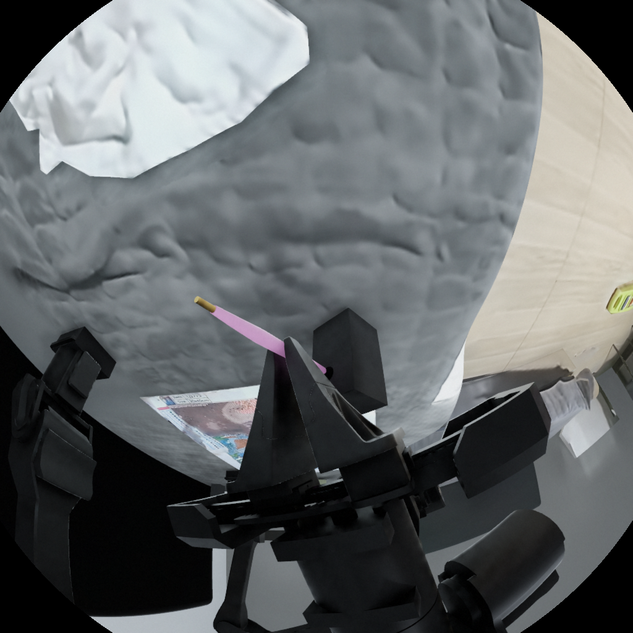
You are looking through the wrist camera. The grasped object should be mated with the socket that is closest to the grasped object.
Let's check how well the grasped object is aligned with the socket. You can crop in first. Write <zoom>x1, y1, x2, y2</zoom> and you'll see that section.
<zoom>270, 340, 370, 440</zoom>
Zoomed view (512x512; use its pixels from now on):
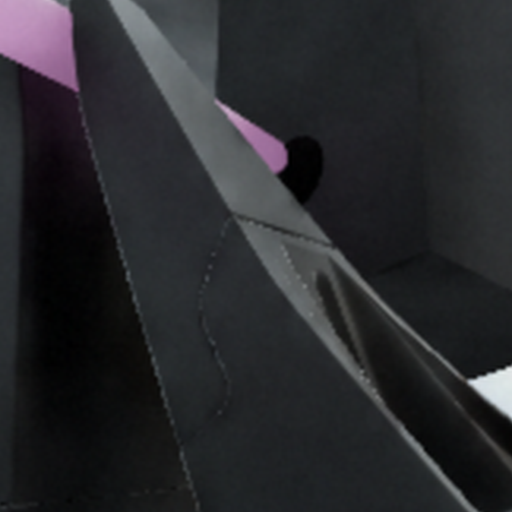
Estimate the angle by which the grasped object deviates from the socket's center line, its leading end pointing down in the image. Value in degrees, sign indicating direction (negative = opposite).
0
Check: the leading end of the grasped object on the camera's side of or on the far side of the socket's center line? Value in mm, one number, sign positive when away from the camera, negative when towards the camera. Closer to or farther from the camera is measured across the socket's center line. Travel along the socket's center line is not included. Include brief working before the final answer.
Leading end at [271, 158], socket at [292, 174]
Gap along the axis ≈ 2.0 mm
Pushed straight in, it lands at [281, 163]
Its miss has a component of 15.4 px away from the camera
Scale that way ≈ 4.32 px/mm
Offset = 15.4 / 4.32 = 3.6 mm
=> 3.6
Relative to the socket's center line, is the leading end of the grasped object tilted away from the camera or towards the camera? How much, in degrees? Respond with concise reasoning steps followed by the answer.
If it were straight, the grasped object would be seen about 53° from end-on
It's seen about 25° from end-on
Its tail end leans 53 - 25 = 28° towards the camera, so its leading end points away from the camera
=> 28 degrees away
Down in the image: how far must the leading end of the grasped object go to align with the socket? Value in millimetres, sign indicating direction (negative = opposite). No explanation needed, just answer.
0.7
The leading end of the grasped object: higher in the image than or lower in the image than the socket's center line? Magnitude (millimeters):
0.7 mm higher
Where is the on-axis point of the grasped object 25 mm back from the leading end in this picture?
[198, 119]
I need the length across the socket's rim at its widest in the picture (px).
84
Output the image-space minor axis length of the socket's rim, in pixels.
52
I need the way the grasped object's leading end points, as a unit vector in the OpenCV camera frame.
[0.40, 0.38, 0.84]
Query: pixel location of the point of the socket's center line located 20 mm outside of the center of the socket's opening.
[188, 120]
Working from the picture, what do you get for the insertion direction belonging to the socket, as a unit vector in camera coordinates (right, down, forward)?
[0.72, 0.49, 0.50]
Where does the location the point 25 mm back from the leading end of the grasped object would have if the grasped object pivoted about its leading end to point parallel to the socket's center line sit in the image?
[139, 87]
